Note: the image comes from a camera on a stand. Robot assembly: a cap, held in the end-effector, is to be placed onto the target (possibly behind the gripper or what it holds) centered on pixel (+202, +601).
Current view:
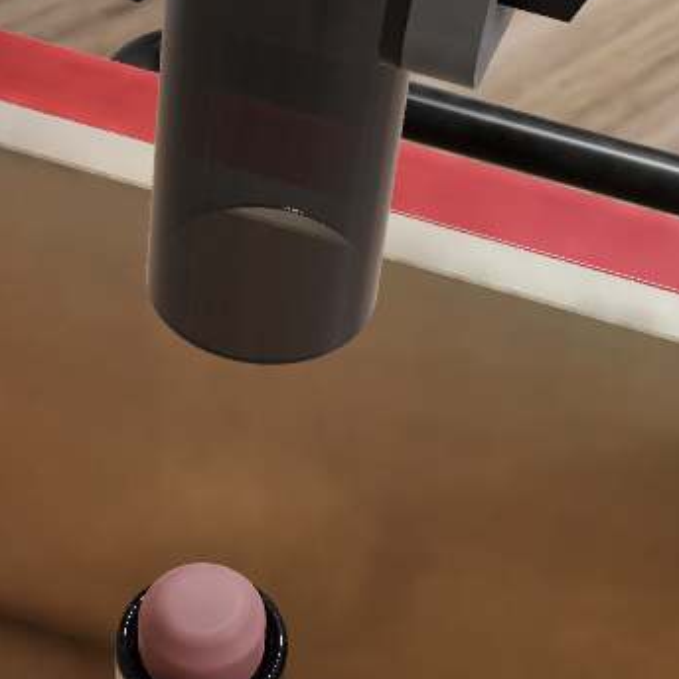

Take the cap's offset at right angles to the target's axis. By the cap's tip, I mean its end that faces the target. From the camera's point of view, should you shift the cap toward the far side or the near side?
The near side
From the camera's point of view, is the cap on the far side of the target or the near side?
The far side
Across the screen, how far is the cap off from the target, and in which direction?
4.0 mm to the right
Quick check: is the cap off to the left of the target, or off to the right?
It's off to the right.
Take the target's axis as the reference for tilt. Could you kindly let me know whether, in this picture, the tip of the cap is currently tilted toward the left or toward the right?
The tip is tilted toward the left.
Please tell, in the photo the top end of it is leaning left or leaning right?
right
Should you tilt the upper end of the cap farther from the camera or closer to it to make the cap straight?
closer
